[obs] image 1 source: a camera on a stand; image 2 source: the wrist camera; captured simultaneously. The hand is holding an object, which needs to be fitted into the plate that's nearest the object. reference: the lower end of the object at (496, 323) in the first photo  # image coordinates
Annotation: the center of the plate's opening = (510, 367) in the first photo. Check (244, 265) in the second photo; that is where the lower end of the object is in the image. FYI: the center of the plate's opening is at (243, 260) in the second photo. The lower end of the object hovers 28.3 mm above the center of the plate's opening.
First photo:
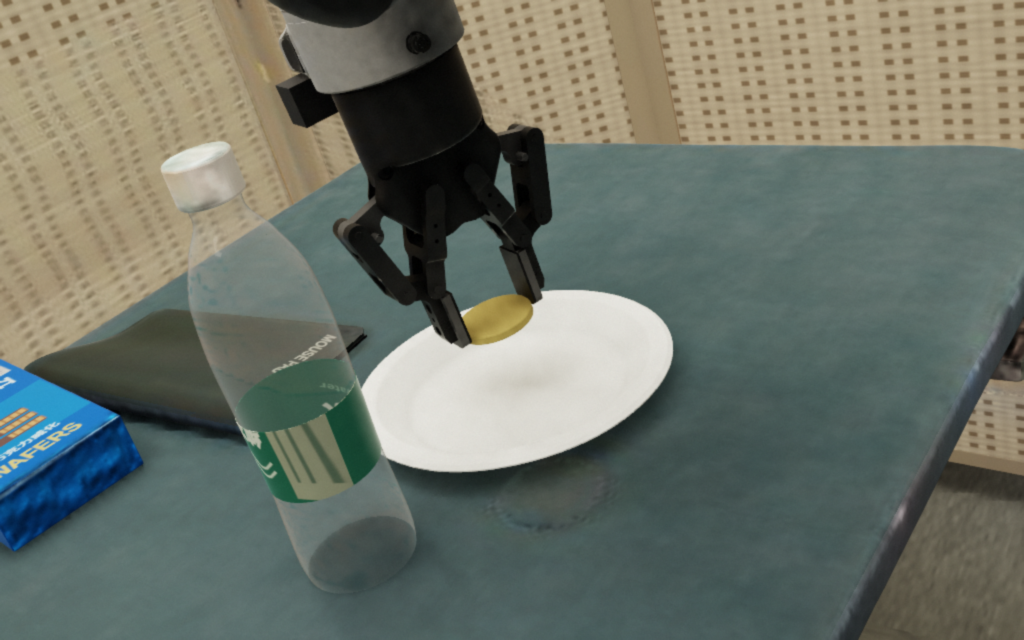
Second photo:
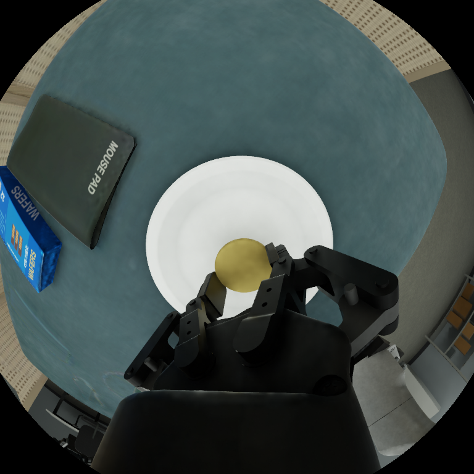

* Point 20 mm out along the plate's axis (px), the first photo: (502, 340)
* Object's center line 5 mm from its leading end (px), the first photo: (494, 316)
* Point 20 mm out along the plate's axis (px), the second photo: (244, 269)
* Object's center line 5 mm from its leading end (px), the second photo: (244, 267)
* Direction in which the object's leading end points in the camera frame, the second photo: [0.05, -0.30, 0.95]
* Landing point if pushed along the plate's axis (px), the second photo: (241, 253)
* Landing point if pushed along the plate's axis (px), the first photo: (507, 361)
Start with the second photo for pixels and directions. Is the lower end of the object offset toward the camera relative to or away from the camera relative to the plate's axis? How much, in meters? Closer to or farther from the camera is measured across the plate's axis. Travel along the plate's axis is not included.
Toward, 0.0085 m
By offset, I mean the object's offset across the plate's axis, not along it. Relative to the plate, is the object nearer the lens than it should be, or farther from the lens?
Nearer
